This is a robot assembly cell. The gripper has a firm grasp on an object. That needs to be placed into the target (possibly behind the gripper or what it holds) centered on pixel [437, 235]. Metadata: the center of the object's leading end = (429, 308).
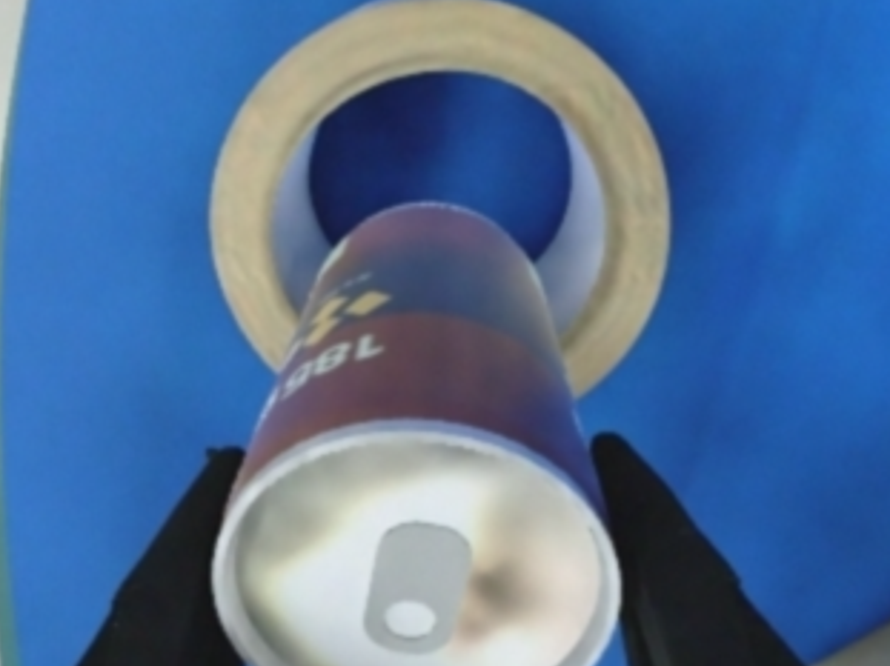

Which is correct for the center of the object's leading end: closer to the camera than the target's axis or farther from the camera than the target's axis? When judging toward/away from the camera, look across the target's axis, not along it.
farther
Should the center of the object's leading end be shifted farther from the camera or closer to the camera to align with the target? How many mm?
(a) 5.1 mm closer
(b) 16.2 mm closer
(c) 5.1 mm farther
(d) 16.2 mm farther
b
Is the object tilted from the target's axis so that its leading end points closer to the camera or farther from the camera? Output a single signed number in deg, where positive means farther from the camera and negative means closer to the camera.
1.1
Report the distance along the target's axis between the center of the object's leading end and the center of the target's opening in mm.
4.3 mm
